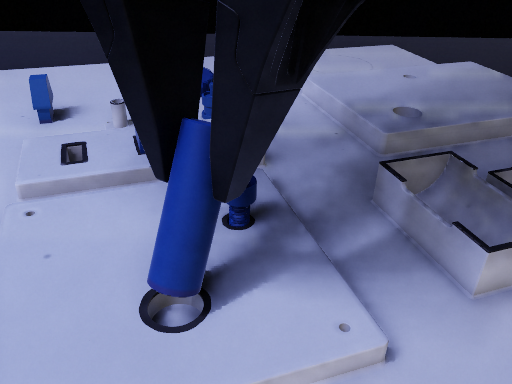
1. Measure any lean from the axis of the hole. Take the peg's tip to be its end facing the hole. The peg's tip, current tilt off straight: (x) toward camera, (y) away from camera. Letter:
x
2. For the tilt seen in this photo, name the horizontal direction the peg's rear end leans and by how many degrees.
Right, 16°
